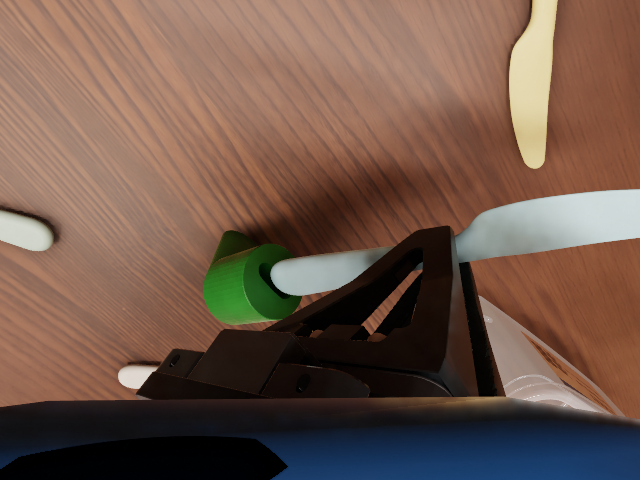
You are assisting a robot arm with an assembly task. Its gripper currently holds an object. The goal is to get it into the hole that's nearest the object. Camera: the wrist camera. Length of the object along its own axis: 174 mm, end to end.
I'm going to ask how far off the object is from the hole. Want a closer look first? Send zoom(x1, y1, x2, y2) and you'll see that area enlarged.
zoom(230, 200, 390, 360)
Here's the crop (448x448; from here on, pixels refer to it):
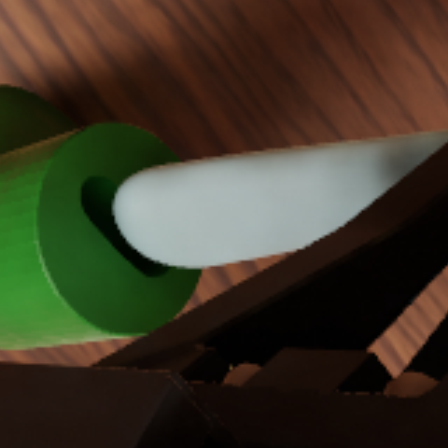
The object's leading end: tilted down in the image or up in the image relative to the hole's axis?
up
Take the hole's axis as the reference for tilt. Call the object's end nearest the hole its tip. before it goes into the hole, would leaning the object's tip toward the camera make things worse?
yes
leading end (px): [126, 226]
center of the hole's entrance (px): [126, 227]
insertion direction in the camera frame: [-0.69, 0.20, 0.70]
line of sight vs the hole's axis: 38.6°
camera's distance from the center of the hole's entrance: 21.1 cm
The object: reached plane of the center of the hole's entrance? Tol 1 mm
yes
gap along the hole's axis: 0 mm
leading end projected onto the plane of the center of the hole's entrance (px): [125, 226]
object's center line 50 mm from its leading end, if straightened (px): [332, 181]
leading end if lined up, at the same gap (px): [127, 226]
